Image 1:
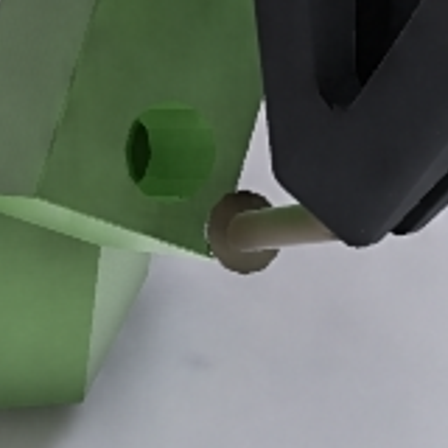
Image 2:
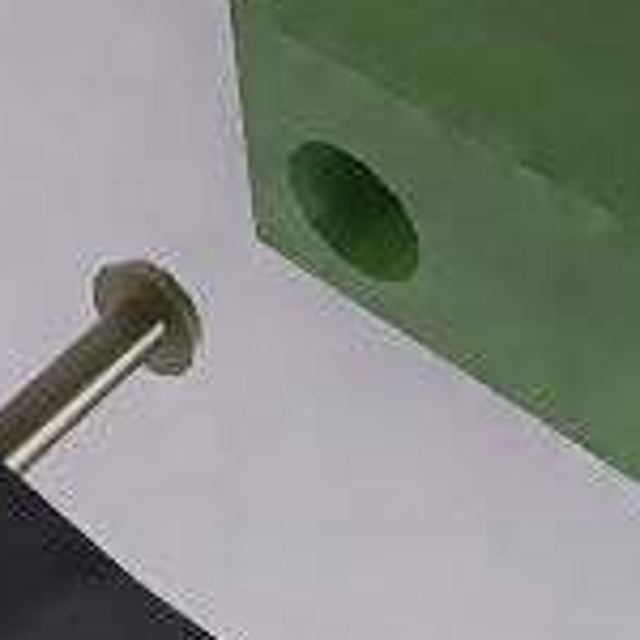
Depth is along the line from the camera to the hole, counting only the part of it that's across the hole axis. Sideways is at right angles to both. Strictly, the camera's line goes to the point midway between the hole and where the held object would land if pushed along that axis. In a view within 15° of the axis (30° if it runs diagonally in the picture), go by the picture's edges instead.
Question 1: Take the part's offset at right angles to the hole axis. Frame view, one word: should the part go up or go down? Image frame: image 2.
down
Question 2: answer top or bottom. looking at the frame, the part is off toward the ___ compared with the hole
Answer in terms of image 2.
top
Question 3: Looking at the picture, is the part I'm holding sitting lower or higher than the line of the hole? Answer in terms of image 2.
higher
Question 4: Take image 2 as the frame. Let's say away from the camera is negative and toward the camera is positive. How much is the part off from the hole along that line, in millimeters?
-9.0 mm
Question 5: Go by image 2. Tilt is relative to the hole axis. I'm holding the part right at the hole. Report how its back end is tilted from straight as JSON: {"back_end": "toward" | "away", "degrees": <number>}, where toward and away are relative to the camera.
{"back_end": "toward", "degrees": 8}
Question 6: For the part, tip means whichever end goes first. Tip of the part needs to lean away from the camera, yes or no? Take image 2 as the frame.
No
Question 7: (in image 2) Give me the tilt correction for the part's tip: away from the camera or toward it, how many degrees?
Toward the camera, 8°
